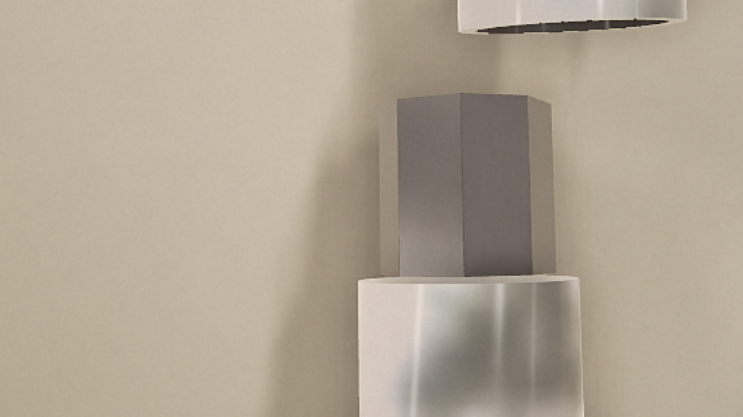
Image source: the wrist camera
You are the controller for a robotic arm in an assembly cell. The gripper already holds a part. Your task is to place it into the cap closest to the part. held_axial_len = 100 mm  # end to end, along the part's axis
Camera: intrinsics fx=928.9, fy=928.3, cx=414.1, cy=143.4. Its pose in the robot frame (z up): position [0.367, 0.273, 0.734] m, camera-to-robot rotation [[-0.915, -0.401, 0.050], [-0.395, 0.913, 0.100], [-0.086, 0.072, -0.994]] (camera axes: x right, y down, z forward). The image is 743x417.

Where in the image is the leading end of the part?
(464, 106)

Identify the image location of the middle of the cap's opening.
(570, 26)

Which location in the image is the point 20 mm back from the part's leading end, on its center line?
(467, 280)

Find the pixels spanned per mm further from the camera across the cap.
0.7

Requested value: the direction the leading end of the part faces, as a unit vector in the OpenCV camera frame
[-0.02, -0.99, 0.11]

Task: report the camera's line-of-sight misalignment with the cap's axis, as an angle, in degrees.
87

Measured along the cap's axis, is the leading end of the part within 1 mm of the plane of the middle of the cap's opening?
No

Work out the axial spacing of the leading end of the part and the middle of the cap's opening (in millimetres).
8.5

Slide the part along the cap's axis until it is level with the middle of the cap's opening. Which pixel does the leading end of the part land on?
(461, 32)

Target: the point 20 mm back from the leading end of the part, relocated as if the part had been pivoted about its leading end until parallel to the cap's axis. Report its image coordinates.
(470, 276)

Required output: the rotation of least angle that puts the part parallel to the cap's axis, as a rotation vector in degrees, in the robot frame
[-9, -4, 1]

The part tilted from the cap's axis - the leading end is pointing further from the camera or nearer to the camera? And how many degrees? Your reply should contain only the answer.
10° further

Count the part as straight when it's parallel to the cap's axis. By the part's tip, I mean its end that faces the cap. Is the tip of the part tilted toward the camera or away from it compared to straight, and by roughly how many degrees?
Away from the camera, 10°

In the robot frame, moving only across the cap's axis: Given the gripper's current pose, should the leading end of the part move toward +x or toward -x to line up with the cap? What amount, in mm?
11.0 mm -x

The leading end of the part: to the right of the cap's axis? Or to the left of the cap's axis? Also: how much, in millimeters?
12.3 mm left

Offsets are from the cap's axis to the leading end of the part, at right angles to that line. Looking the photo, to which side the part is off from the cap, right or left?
Left

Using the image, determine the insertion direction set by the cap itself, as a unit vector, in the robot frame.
[0.43, -0.90, 0.00]

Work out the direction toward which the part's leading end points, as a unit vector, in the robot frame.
[0.42, -0.89, -0.17]

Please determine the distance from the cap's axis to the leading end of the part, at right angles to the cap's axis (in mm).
12.4
